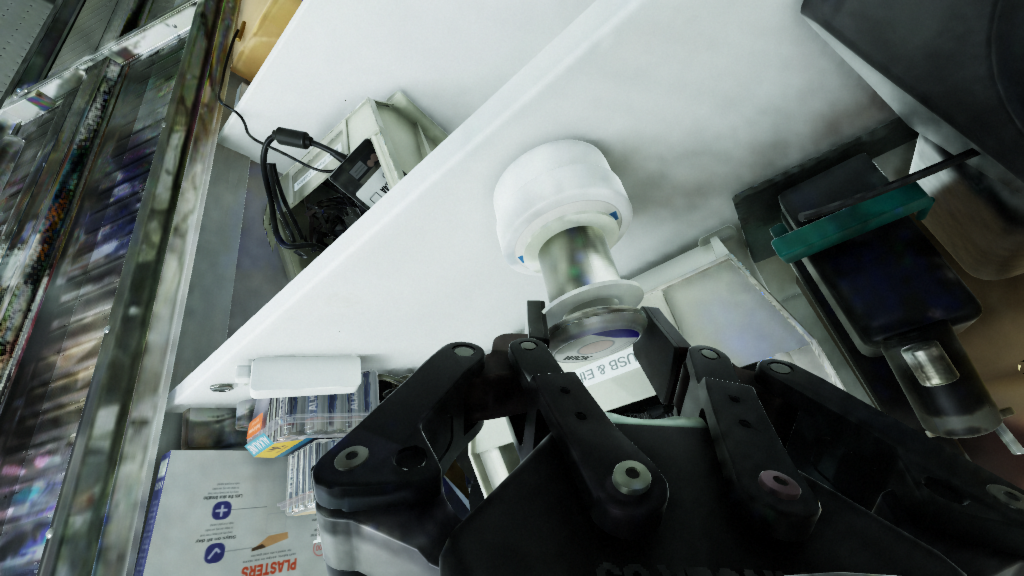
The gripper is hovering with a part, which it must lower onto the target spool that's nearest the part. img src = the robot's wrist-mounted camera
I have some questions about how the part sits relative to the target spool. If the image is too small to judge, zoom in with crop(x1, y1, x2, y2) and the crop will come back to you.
crop(470, 210, 690, 430)
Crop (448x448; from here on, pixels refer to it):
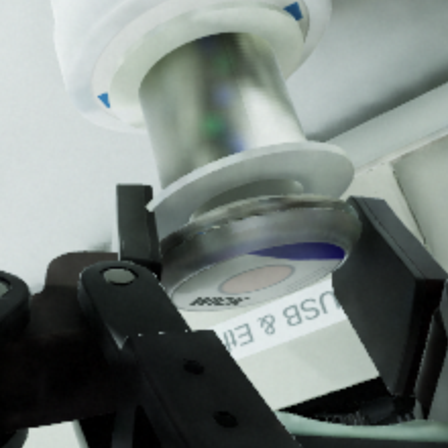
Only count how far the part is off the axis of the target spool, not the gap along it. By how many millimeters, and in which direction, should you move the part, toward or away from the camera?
5.9 mm toward the camera
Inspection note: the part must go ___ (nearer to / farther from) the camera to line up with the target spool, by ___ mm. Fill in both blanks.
Nearer to, 5.9 mm
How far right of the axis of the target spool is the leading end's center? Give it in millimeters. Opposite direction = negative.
-2.4
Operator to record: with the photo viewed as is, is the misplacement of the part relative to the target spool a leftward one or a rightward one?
Leftward
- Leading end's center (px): (239, 226)
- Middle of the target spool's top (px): (247, 209)
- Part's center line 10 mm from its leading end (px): (254, 273)
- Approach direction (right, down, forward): [-0.20, -0.87, 0.46]
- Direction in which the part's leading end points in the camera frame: [-0.20, -0.87, 0.46]
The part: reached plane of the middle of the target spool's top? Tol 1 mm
Yes
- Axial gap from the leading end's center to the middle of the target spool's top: 0.8 mm
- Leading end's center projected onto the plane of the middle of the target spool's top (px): (238, 222)
